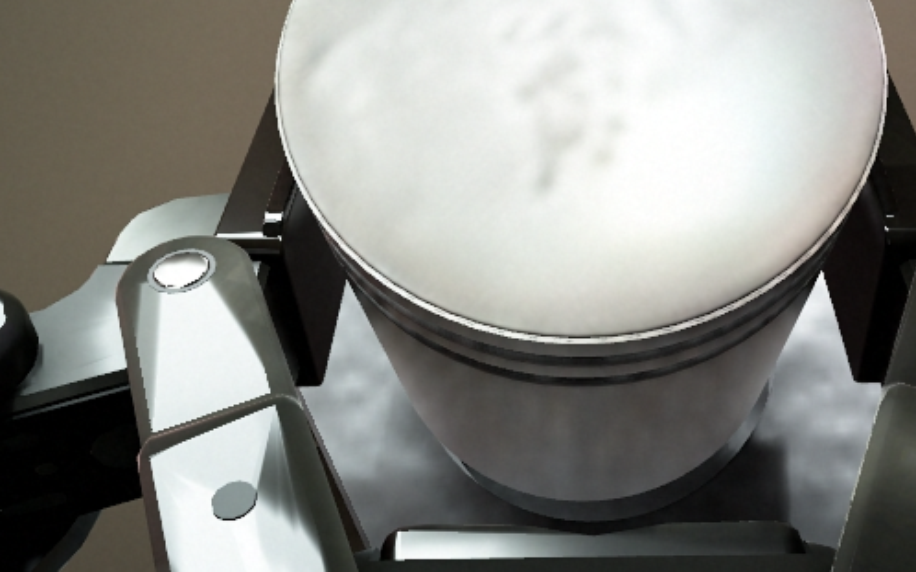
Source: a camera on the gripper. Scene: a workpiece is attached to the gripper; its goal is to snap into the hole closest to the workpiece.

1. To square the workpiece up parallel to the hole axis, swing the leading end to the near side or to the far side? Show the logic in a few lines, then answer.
Leading end at [583, 305]
50 mm back along its center line: [582, 142]
If it were straight, that would be at [545, 165]
The difference has a component of 13.4 px to the far side
At about 8.15 px/mm, that's 13.4 / 8.15 = 1.6 mm
Its rear end leans asin(1.6 / 50) = 2° that way, so its leading end points to the near side
So: far side
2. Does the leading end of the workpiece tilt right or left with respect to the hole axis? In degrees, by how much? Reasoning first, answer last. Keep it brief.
Leading end at [583, 305]
50 mm back along its center line: [582, 142]
If it were straight, that would be at [545, 165]
The difference has a component of 41.6 px right
At about 9.08 px/mm, that's 41.6 / 9.08 = 4.6 mm
Its rear end leans asin(4.6 / 50) = 5° that way, so its leading end points left
So: 5° left
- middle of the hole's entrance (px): [592, 331]
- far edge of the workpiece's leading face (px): [538, 142]
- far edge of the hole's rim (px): [548, 171]
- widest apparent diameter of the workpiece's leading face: 386 px
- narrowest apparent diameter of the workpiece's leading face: 362 px
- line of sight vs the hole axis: 17°
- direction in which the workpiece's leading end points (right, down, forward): [0.00, 0.44, 0.90]
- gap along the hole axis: 13.4 mm
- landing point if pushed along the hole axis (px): [590, 330]
